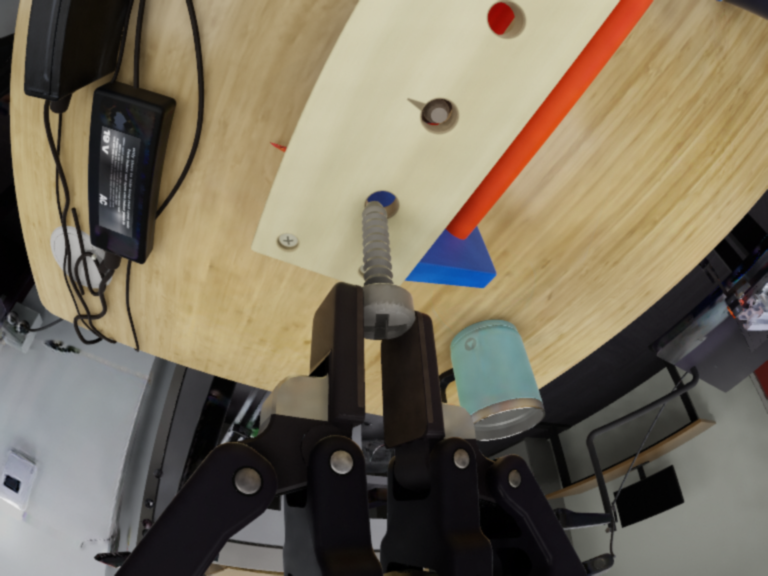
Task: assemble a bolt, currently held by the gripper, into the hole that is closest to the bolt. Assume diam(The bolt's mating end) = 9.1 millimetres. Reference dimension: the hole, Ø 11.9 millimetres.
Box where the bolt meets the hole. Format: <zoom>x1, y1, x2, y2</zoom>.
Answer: <zoom>310, 150, 440, 280</zoom>
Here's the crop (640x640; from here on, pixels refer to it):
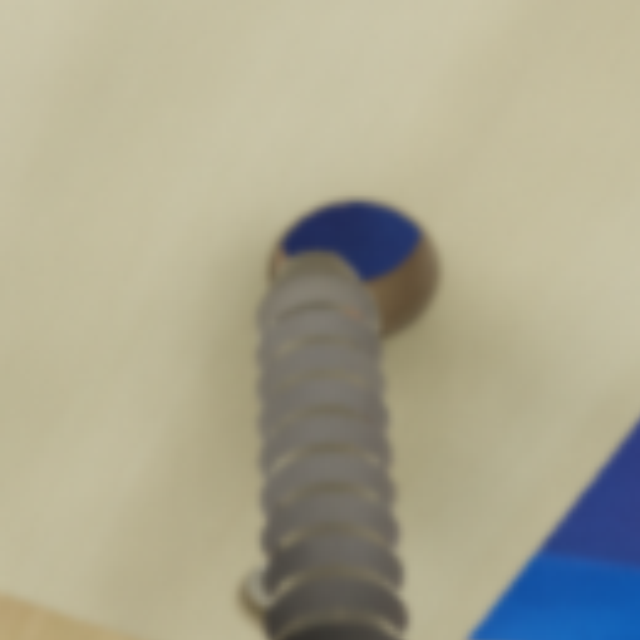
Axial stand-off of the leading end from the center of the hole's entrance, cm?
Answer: 0.28 cm
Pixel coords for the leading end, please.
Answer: (314,278)
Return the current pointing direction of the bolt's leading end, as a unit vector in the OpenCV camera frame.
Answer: [-0.06, -0.82, 0.57]
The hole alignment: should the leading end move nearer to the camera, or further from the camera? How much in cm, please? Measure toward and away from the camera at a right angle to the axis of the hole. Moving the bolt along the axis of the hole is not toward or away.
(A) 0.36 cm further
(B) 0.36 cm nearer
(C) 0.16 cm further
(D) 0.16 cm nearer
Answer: C
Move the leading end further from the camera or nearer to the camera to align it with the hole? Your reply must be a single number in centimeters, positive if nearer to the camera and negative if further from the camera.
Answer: -0.16
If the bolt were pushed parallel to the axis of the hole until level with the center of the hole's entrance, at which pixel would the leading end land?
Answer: (313,259)
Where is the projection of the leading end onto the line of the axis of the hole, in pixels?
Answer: (356,293)
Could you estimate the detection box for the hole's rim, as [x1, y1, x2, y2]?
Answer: [275, 206, 432, 339]
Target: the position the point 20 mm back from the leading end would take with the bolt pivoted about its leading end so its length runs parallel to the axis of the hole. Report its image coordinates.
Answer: (323,440)
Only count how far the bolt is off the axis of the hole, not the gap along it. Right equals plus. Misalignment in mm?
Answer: -3.0 mm
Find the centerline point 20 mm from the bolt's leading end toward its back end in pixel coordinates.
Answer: (326,477)
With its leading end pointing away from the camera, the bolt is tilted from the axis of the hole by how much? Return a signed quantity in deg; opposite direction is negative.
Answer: -10
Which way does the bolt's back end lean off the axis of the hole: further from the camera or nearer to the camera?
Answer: further
